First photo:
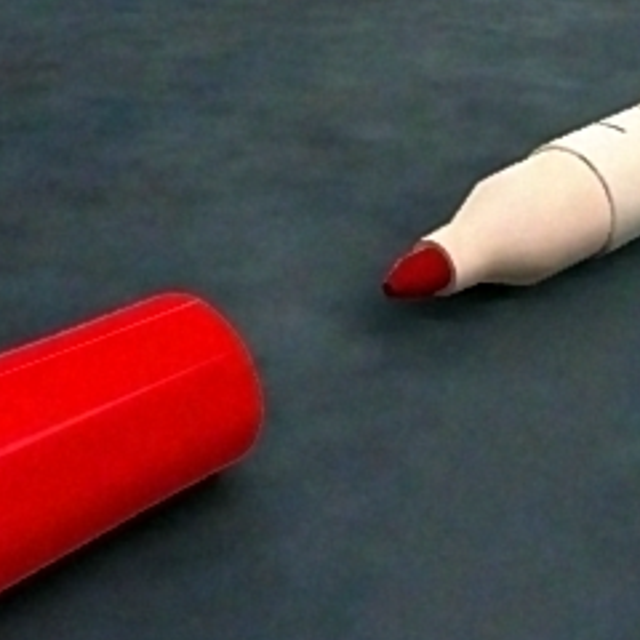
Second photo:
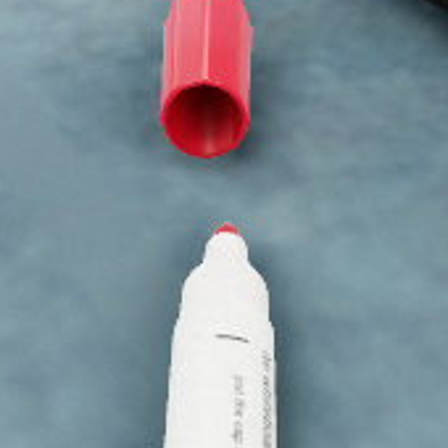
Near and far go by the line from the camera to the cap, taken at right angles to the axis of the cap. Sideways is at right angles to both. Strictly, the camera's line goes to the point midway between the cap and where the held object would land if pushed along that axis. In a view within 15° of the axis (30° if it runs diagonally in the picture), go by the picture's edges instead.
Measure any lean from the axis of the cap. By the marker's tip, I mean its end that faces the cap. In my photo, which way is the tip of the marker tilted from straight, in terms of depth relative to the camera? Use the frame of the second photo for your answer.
Away from the camera

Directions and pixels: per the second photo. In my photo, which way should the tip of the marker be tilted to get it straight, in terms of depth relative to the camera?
Toward the camera

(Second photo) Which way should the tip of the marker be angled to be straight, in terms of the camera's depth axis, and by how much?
Toward the camera, 2°

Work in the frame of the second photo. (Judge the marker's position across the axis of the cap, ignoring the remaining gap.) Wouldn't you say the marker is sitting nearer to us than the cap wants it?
No

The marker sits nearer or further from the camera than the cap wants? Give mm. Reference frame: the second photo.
Further, 3 mm.

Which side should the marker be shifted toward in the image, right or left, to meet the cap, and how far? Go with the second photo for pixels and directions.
Left, 4 mm

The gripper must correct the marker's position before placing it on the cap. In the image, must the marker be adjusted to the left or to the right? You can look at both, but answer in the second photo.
To the left
